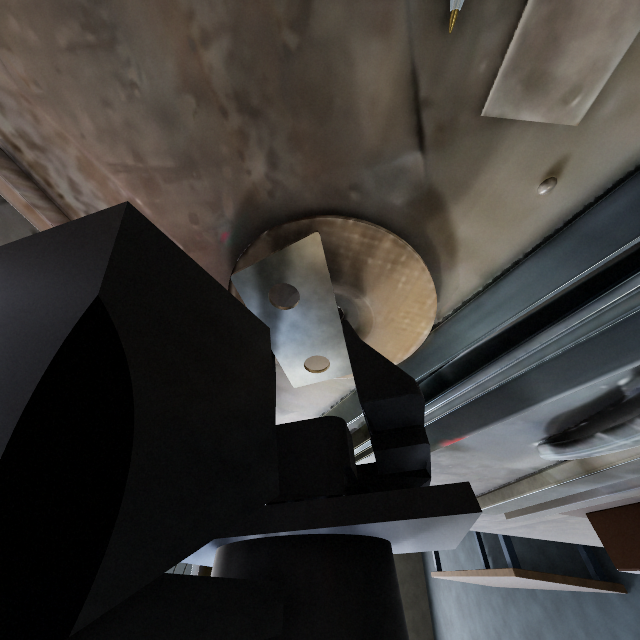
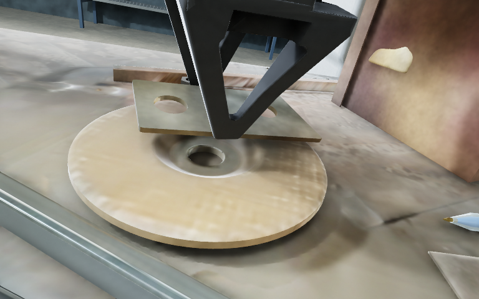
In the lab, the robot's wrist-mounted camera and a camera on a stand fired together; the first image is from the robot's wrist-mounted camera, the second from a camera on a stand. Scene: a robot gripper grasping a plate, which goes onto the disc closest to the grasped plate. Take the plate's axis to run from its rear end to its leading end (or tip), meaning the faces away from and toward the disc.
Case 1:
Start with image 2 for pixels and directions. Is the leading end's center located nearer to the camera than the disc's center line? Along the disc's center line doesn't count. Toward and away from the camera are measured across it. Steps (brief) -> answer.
Image 2: leading end at (227, 113), disc at (208, 145)
Image 1: leading end at (303, 325), disc at (327, 321)
Let g be the gap along the axis, d the offset away from image 2's camera, and s the offset to the right in image 2
s ≈ 9.0 mm
In image 2 it looks 20.9 mm out along the axis: 0.87 g + 0.49 d - 0.01 s = 20.9
In image 1 it looks -15.3 mm across the axis (right is positive): -1.0 d - 0.01 s = -15.3
Solving: g = 15.6 mm, d = 15.2 mm
So: no

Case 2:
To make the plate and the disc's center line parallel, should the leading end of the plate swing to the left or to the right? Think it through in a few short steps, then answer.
Leading end at (227, 113)
10 mm back along its center line: (231, 99)
If it were straight, that would be at (230, 98)
The difference has a component of 1.7 px to the right
At about 1.68 px/mm, that's 1.7 / 1.68 = 1.0 mm
Its rear end leans asin(1.0 / 10) = 6° that way, so its leading end points to the left
So: right

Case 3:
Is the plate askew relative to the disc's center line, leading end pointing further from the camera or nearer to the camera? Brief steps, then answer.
If it were straight, the plate would be seen about 67° from end-on
It's seen about 59° from end-on
Its rear end leans 67 - 59 = 8° nearer to the camera, so its leading end points further from the camera
So: further
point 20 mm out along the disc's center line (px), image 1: (325, 342)
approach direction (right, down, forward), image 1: [0.11, -0.67, 0.73]
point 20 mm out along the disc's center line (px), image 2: (212, 114)
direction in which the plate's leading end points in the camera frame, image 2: [-0.26, 0.76, 0.60]
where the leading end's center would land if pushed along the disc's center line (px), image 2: (224, 135)
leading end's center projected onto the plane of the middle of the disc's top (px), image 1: (306, 310)
